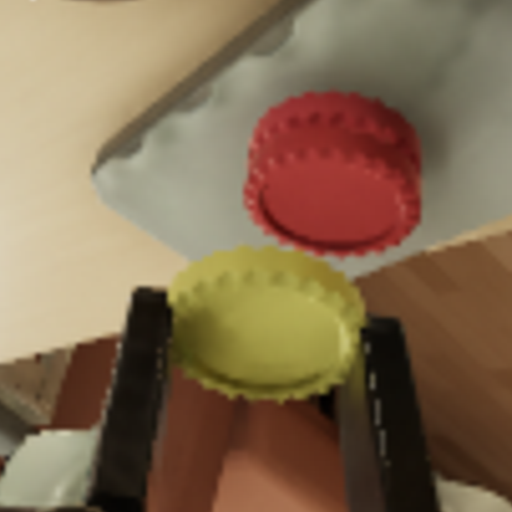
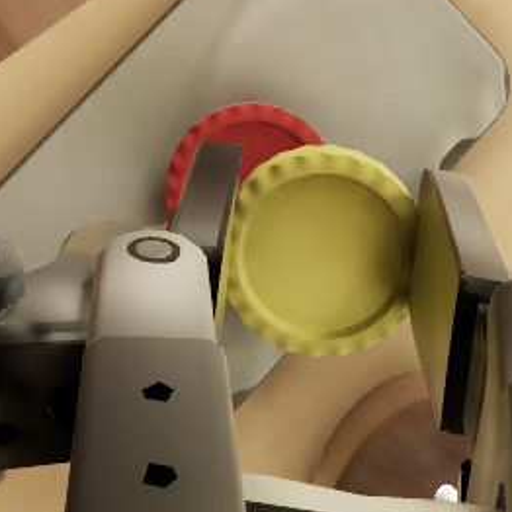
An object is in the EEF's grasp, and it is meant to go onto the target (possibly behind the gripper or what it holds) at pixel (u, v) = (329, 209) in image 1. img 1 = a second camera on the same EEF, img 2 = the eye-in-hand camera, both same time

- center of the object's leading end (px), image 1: [262, 312]
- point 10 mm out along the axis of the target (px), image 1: [325, 255]
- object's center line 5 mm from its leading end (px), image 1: [262, 338]
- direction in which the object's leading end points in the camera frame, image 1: [0.12, -0.62, 0.78]
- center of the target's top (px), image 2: [252, 191]
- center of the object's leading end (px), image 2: [321, 243]
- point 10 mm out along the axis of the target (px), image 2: [257, 200]
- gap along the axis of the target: 25.0 mm
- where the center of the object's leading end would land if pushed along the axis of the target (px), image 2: [300, 215]
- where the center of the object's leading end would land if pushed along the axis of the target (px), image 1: [280, 189]
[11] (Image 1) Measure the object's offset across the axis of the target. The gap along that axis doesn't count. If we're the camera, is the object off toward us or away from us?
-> toward us
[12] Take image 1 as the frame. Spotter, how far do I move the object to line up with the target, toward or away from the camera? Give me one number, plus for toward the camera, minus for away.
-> -3.9 mm
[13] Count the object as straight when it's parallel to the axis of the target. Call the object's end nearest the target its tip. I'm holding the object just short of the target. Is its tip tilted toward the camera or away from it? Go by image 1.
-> Away from the camera.
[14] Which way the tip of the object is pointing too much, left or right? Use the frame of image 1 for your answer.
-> It points too much to the left.
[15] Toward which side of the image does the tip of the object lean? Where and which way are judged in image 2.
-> Right
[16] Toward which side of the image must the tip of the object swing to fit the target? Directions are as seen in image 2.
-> Left
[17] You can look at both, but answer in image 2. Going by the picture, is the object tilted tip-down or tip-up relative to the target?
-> tip-up
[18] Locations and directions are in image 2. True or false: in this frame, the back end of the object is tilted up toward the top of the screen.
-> False
